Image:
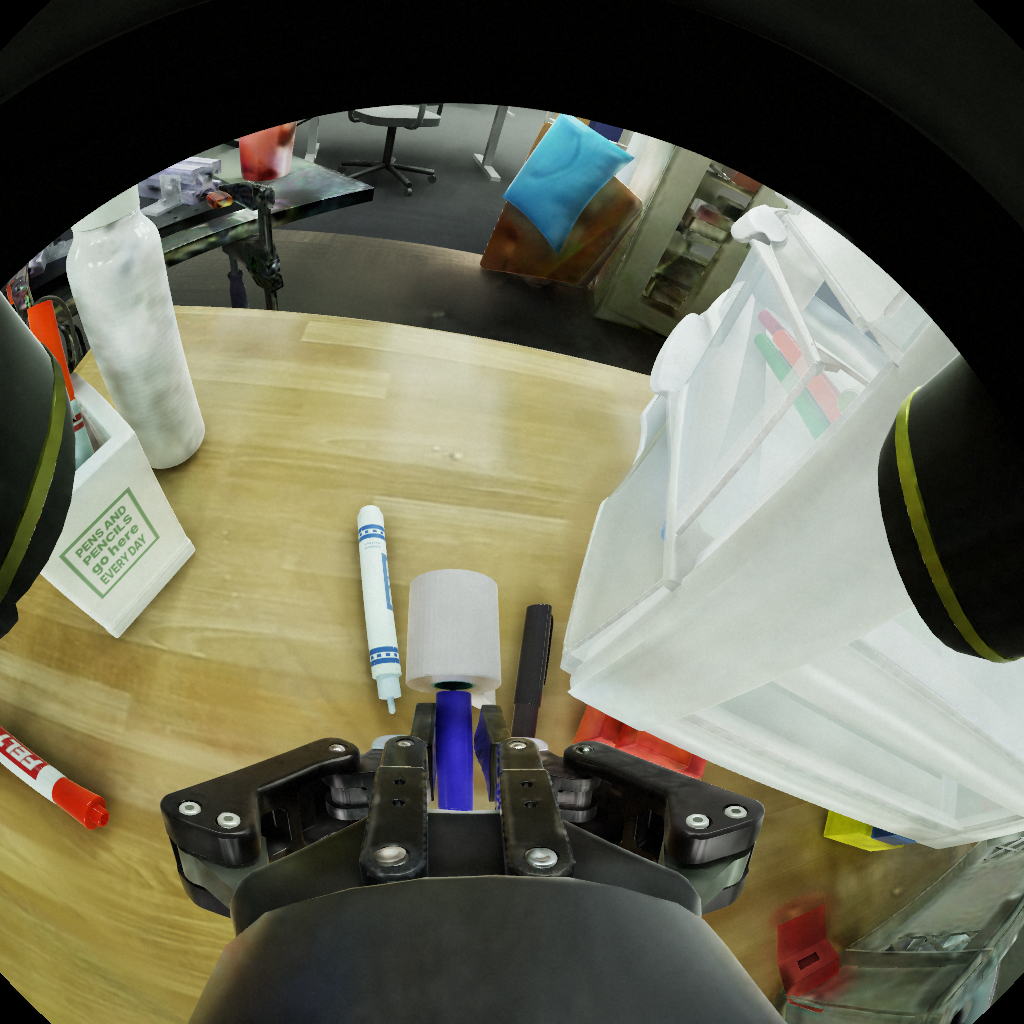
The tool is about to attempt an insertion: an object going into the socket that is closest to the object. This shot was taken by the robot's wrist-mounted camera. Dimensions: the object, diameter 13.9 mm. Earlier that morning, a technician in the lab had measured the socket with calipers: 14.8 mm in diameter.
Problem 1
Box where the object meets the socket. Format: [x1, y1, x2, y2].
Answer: [370, 630, 550, 810]
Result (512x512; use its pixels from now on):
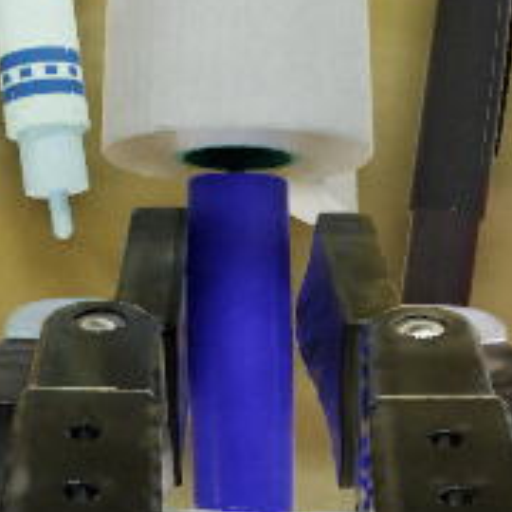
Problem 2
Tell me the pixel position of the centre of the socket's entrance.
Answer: [237, 158]
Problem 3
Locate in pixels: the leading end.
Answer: [237, 181]
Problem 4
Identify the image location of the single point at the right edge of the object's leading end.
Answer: [288, 181]
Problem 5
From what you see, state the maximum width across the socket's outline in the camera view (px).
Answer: 111 px
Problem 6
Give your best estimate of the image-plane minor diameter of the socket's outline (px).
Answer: 24 px
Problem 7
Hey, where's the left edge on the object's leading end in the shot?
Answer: [186, 180]
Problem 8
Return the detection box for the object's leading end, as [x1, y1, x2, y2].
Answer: [186, 171, 288, 191]
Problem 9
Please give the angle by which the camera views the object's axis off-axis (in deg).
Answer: 78°
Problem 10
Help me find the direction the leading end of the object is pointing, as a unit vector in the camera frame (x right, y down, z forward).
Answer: [-0.05, -0.83, 0.55]
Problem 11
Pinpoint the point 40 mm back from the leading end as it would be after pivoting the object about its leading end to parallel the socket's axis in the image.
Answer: [242, 473]
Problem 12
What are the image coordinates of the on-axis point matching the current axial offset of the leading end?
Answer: [237, 176]
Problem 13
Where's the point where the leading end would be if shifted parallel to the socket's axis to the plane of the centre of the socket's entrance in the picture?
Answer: [237, 164]
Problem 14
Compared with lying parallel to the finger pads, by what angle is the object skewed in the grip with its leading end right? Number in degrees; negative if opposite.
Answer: -1
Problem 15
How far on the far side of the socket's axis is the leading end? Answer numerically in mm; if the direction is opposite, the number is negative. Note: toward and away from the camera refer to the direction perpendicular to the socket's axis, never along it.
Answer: 3.4
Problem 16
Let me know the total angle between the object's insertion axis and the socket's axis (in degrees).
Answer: 0°
